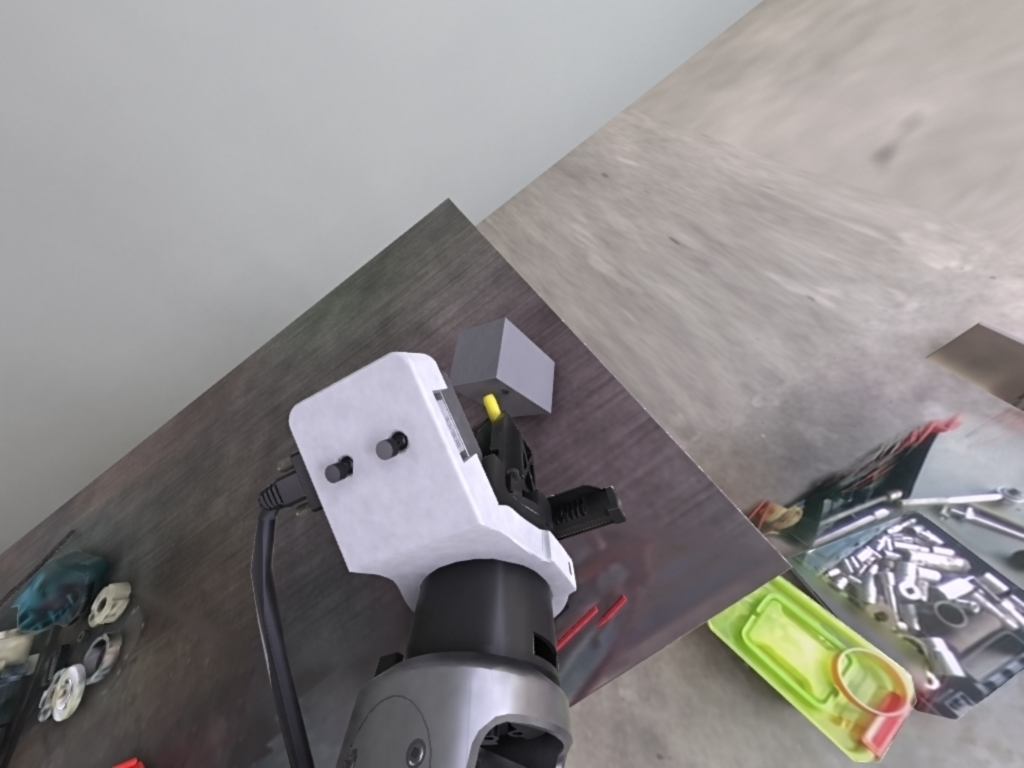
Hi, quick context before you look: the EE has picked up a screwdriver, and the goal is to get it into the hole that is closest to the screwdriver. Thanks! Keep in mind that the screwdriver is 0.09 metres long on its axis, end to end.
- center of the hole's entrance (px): [502, 391]
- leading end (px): [487, 396]
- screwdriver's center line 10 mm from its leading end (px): [493, 409]
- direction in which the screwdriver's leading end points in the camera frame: [-0.37, -0.91, 0.18]
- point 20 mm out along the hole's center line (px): [498, 419]
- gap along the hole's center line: 3.6 mm
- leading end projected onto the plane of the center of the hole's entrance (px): [488, 391]
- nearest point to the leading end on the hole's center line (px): [502, 396]

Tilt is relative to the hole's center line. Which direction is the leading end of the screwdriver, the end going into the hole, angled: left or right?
left

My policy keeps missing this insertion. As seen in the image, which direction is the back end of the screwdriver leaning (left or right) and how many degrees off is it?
Right, 29 degrees

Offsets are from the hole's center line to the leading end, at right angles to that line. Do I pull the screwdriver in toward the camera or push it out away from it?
Pull it in toward the camera, 3.0 mm.

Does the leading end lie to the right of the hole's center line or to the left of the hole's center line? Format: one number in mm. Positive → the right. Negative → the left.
-9.6

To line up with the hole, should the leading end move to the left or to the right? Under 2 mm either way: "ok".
right
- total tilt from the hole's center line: 31 degrees
